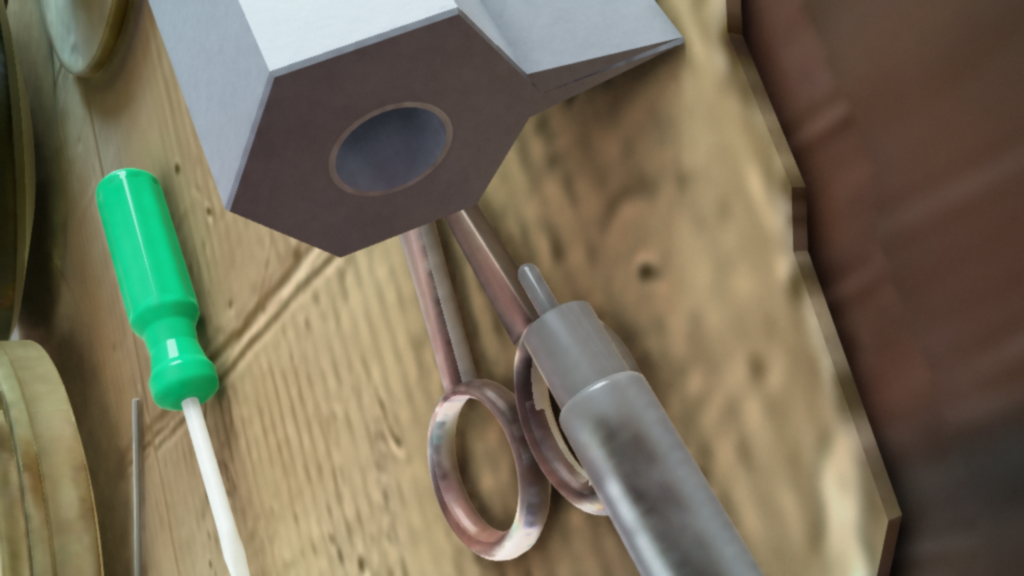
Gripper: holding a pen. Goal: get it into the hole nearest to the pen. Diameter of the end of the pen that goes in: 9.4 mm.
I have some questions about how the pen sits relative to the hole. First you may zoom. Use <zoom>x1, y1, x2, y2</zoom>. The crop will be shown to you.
<zoom>210, 0, 750, 540</zoom>
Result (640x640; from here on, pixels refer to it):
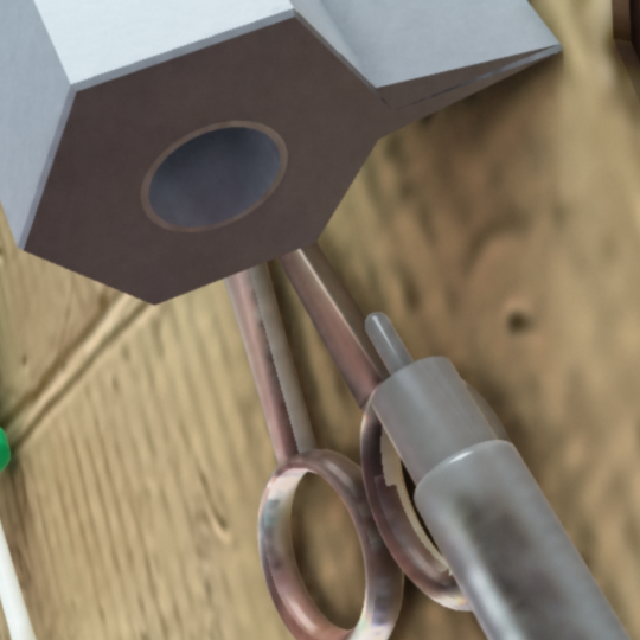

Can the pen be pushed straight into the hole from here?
Not yet. Shift the pen 0.007 m left and 0.003 m towards the camera. Then push it straight in.
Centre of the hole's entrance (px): (215, 179)
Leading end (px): (371, 314)
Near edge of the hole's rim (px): (191, 138)
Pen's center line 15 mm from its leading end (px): (451, 455)
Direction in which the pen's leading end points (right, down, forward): [-0.43, -0.78, 0.45]
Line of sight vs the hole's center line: 52°
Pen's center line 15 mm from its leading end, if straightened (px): (449, 456)
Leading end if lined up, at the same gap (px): (294, 336)
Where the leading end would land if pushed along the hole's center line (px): (288, 163)
